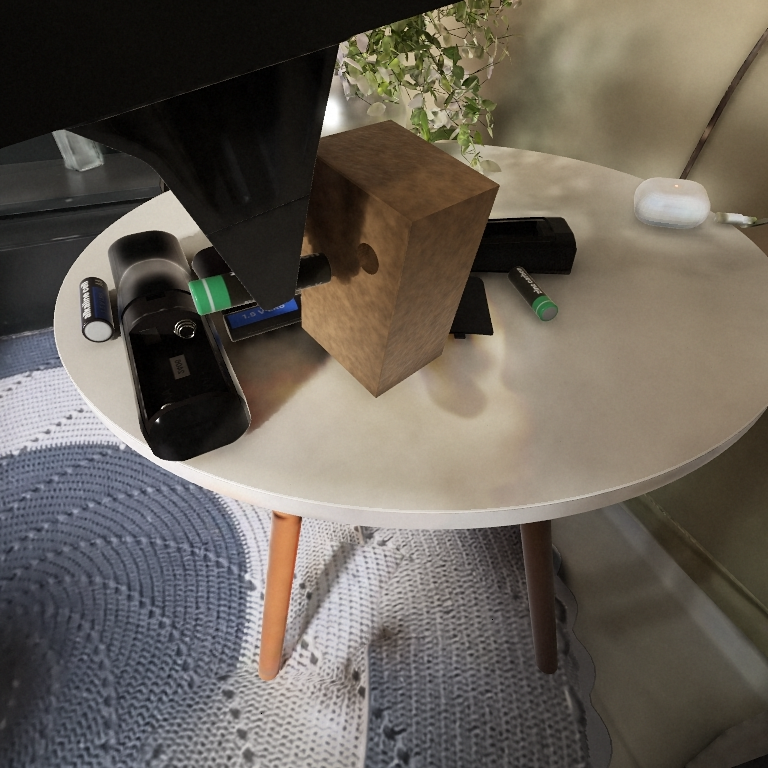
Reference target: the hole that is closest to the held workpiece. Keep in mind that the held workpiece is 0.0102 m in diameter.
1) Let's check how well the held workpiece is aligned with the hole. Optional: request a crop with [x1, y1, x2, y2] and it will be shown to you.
[220, 170, 410, 360]
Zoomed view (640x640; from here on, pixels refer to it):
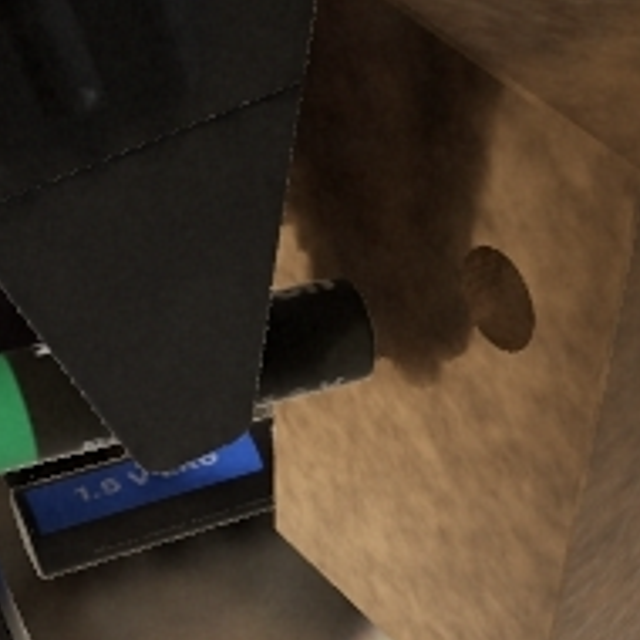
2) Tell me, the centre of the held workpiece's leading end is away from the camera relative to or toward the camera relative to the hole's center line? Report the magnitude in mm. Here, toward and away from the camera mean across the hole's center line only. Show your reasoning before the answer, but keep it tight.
Leading end at (367, 324), hole at (497, 299)
Gap along the axis ≈ 13.0 mm
Pushed straight in, it lands at (466, 281)
Its miss has a component of 21.3 px away from the camera
Scale that way ≈ 5.6 px/mm
Offset = 21.3 / 5.6 = 3.8 mm
Answer: Away, 3.8 mm
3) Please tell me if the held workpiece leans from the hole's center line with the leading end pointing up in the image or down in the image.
Down
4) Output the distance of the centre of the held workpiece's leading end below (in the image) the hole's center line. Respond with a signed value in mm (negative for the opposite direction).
-2.9
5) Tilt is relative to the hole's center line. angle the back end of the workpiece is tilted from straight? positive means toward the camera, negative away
-12°
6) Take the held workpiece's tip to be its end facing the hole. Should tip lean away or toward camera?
away
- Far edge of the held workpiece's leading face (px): (353, 333)
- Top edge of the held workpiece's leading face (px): (353, 273)
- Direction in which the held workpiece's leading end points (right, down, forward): [0.88, -0.32, 0.36]
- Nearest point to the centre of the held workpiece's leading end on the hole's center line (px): (398, 344)
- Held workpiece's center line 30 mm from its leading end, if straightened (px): (104, 439)
